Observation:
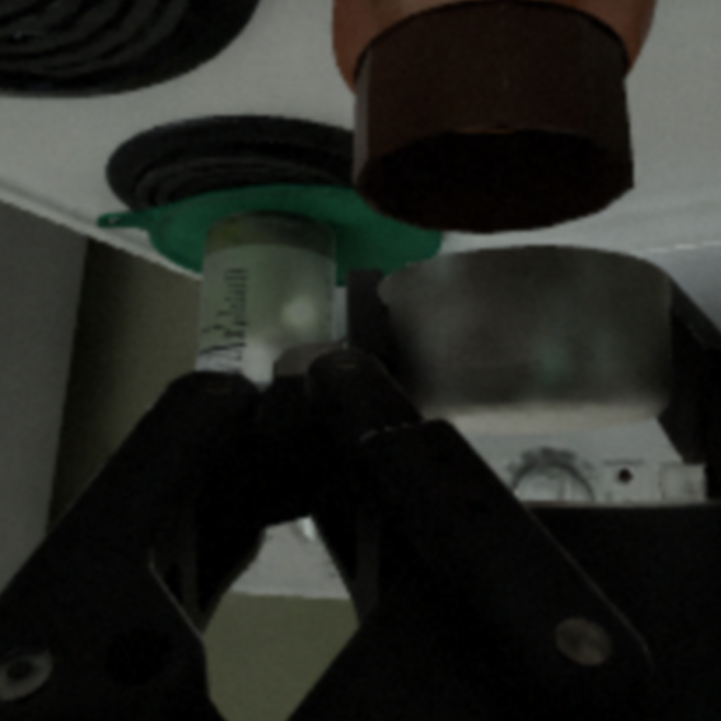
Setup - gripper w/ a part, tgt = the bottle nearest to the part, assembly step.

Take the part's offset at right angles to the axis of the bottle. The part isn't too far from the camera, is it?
Yes, it is.
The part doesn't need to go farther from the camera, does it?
No, it doesn't.
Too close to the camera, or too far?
Too far.
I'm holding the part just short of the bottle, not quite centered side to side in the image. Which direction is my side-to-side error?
Rightward.
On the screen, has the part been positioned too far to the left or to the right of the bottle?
It has been positioned too far to the right.
